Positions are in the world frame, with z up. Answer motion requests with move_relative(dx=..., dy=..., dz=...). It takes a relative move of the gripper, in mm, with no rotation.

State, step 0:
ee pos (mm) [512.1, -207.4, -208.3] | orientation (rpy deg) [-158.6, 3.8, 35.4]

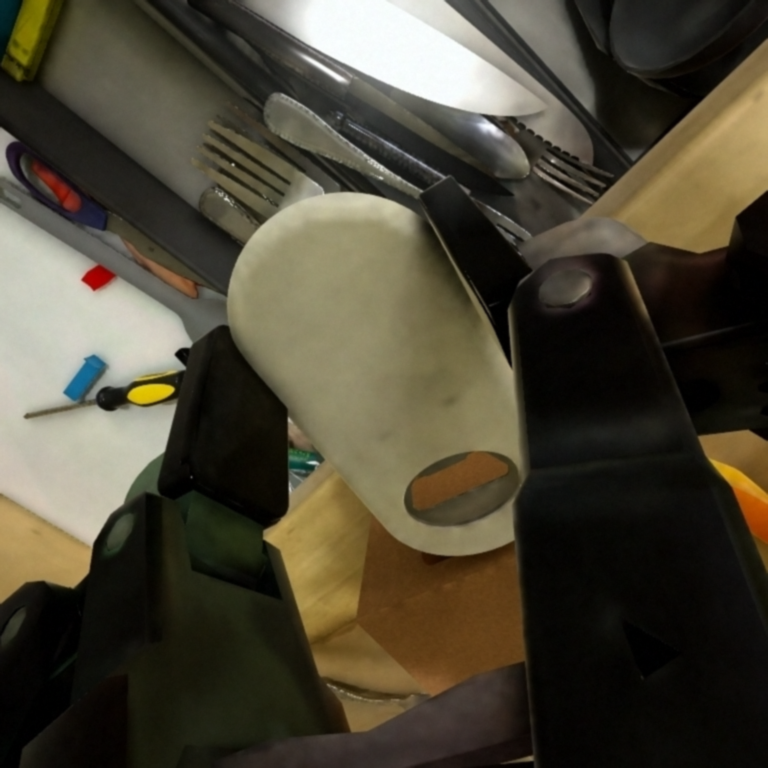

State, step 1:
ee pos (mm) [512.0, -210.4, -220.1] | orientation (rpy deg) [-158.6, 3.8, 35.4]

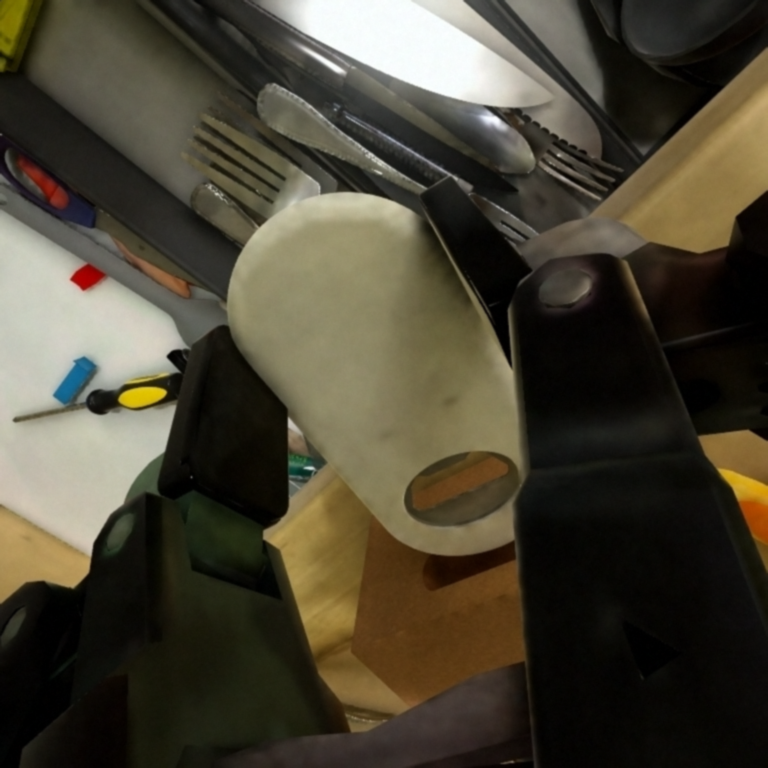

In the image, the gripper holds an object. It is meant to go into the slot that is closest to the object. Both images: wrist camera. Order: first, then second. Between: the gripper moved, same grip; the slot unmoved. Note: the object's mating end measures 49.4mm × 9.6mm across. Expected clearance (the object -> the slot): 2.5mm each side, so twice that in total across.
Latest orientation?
[-158.6, 3.8, 35.4]
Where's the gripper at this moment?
[512.0, -210.4, -220.1]
